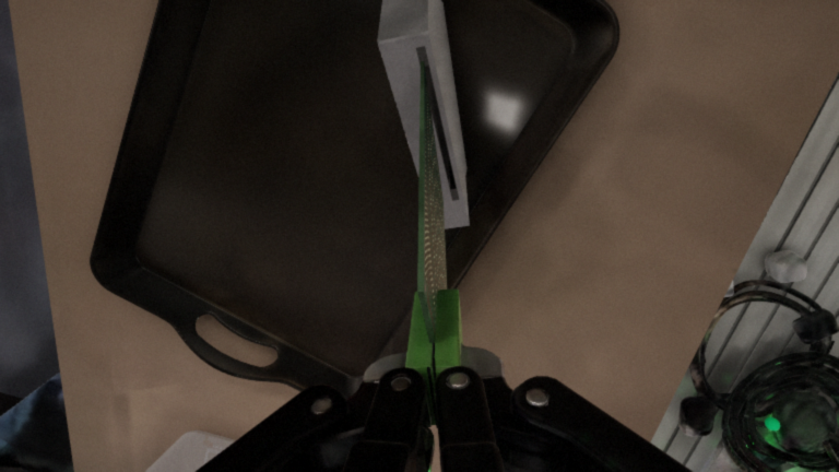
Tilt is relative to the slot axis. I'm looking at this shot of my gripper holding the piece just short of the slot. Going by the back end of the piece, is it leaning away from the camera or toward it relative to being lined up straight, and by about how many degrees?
Toward the camera, 4°
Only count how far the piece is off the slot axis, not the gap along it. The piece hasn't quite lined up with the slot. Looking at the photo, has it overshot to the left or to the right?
It has overshot to the left.
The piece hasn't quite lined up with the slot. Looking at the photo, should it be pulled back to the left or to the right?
It should be pulled back to the right.
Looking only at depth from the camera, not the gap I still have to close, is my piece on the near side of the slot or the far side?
It's on the near side.
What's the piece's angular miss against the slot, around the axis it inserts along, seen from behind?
5 degrees clockwise
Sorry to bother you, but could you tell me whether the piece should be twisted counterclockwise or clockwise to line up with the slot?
Counterclockwise
